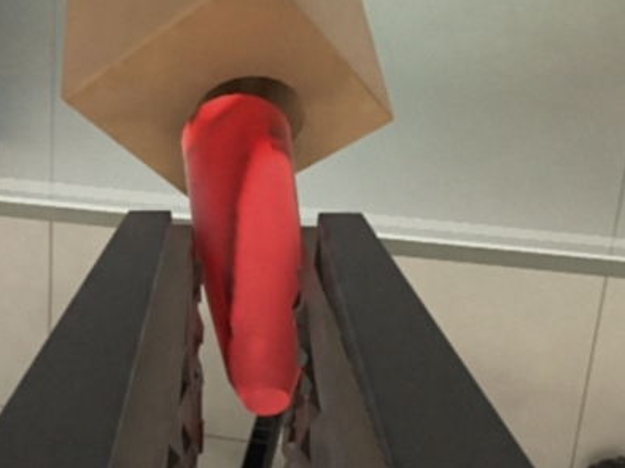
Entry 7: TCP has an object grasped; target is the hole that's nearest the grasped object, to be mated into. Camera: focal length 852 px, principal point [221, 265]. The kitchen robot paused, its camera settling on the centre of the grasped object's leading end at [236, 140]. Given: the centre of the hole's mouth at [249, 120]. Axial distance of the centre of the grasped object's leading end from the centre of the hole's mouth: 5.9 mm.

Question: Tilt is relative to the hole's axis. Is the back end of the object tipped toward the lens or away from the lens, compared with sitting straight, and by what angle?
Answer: Toward the lens, 7.6°
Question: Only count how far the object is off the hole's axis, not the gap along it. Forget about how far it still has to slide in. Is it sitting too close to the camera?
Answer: Yes
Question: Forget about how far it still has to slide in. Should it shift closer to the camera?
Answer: No
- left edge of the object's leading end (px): [182, 147]
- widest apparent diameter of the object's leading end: 109 px
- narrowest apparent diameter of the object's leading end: 87 px
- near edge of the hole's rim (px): [244, 76]
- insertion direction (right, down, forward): [-0.07, -0.80, 0.59]
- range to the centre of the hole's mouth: 9.4 cm
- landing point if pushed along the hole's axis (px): [231, 100]
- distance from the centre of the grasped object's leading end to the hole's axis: 3 mm
